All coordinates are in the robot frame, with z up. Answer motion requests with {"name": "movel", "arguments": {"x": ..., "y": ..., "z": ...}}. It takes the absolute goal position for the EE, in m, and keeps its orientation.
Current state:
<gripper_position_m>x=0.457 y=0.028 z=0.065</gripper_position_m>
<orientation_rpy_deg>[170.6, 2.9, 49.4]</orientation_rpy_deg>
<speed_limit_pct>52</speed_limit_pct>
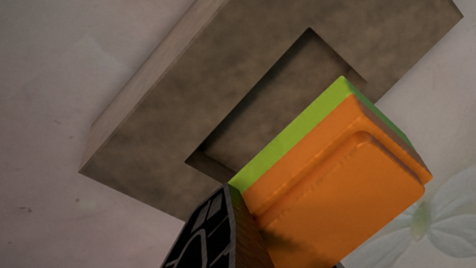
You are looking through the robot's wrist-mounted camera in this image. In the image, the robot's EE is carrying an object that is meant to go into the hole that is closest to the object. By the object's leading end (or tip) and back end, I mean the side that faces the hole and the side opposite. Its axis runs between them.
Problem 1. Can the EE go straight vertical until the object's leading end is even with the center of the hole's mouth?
{"name": "movel", "arguments": {"x": 0.457, "y": 0.028, "z": 0.036}}
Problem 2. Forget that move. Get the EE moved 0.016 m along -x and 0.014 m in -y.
{"name": "movel", "arguments": {"x": 0.441, "y": 0.014, "z": 0.065}}
